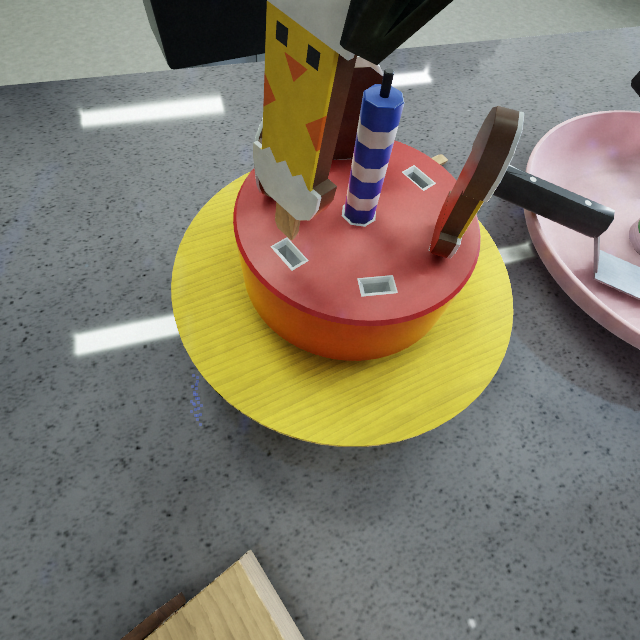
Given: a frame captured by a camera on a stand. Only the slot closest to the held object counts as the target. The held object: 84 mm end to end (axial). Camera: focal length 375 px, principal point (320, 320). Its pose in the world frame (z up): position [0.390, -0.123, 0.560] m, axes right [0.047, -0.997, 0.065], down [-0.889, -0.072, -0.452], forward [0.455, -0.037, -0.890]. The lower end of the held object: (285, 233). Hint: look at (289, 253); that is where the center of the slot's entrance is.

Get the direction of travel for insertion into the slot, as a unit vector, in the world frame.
[0.00, 0.00, -1.00]
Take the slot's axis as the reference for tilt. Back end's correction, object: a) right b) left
b
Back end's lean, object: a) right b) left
a
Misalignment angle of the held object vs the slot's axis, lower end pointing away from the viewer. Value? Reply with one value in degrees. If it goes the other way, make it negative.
+1
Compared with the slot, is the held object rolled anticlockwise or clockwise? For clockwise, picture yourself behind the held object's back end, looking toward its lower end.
anticlockwise
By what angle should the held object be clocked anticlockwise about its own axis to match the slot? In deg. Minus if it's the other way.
-7
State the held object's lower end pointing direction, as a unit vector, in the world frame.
[0.00, 0.10, -0.99]
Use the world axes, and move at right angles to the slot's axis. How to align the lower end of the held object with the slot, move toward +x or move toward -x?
+x
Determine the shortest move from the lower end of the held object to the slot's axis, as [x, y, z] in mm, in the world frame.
[2.7, -1.0, 0.0]
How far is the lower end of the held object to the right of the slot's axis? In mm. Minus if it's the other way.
-1
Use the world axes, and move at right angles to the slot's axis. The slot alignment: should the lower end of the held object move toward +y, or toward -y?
-y
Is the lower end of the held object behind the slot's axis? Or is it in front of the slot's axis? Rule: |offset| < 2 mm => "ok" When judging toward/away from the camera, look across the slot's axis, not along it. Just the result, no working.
in front
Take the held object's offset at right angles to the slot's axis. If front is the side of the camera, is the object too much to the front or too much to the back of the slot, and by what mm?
Too much to the front, 3 mm.
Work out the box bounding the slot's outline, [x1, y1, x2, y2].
[274, 240, 304, 267]
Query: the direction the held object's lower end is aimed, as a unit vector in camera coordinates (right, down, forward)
[-0.17, 0.44, 0.88]
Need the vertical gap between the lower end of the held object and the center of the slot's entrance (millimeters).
15 mm
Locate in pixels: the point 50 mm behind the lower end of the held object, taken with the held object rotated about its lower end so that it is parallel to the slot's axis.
(282, 90)
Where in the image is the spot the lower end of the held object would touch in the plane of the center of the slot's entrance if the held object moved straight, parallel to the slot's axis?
(286, 259)
